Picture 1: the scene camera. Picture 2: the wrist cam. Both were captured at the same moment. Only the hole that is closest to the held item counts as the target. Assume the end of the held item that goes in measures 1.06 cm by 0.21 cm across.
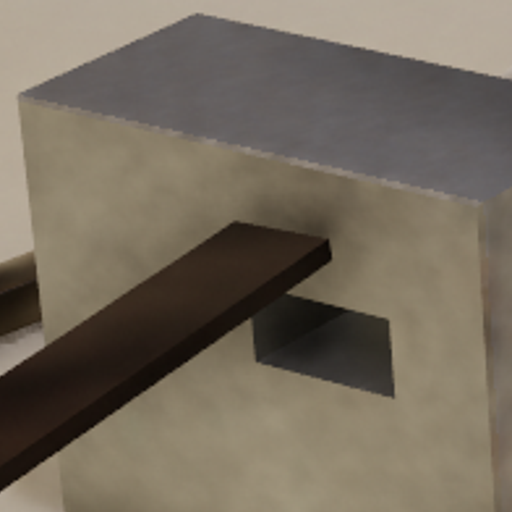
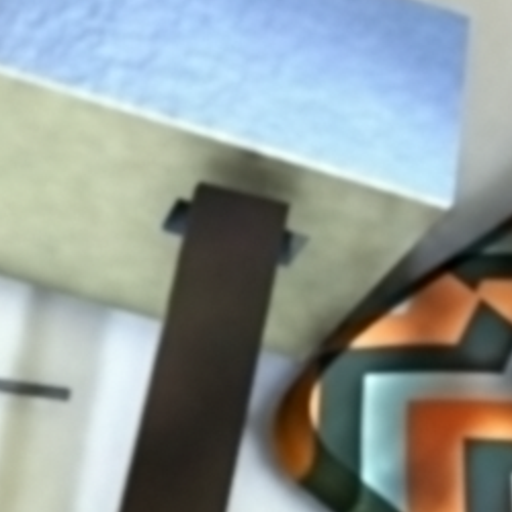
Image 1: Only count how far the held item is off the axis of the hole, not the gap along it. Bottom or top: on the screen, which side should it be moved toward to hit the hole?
bottom

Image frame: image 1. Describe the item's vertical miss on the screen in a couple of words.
Too far up

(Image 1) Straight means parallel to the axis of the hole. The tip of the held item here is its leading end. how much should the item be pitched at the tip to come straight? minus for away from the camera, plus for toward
-4.0°

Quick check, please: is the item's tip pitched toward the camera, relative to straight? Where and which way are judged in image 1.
Yes

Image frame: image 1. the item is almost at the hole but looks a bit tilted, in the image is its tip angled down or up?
its tip is angled up.

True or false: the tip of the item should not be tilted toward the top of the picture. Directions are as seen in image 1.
True

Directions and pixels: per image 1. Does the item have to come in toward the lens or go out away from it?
out

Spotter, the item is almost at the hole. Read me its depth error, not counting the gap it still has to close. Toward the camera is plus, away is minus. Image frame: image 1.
+3 mm

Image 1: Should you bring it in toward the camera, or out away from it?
Out away from it
